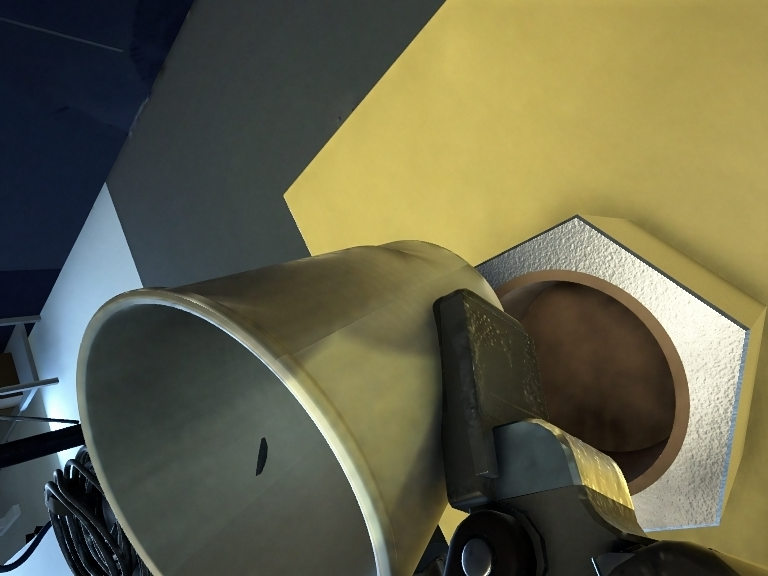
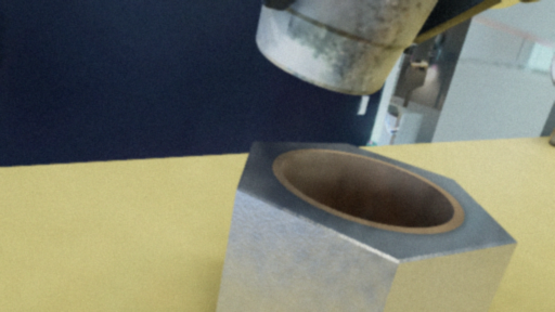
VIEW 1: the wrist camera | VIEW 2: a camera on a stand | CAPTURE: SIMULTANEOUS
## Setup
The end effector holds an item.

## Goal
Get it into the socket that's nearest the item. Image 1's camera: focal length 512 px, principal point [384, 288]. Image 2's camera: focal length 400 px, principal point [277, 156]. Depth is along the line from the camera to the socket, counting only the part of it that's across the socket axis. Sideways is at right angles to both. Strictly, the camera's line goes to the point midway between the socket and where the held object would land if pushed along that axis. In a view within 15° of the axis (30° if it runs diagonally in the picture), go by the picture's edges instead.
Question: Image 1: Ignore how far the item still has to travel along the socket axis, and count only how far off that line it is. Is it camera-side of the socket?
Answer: No.

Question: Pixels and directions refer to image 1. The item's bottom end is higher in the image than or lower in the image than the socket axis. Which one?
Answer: higher

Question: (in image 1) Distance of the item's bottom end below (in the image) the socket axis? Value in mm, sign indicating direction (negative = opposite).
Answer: -27.0

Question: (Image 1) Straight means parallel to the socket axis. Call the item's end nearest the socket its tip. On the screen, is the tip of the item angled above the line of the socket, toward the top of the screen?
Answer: Yes

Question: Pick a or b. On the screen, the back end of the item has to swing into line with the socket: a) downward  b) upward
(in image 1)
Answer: b

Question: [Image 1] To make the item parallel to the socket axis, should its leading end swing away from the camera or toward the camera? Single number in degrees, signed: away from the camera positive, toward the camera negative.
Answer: -1.5

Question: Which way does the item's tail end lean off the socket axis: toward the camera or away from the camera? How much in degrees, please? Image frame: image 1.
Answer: 1.5 degrees toward
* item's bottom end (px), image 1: [423, 329]
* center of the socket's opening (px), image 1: [558, 385]
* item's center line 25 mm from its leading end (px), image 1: [372, 369]
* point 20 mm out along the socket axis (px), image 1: [529, 402]
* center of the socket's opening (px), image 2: [364, 182]
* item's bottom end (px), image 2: [317, 64]
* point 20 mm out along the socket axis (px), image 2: [379, 129]
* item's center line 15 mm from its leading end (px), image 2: [333, 24]
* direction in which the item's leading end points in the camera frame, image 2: [-0.32, 0.81, 0.50]
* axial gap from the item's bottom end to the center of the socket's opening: 35.6 mm
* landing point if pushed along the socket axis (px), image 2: [297, 155]
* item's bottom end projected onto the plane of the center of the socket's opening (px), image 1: [489, 314]

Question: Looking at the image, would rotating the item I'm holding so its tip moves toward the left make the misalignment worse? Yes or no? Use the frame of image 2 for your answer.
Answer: Yes

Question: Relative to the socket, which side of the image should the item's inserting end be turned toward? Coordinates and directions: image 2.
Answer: Right
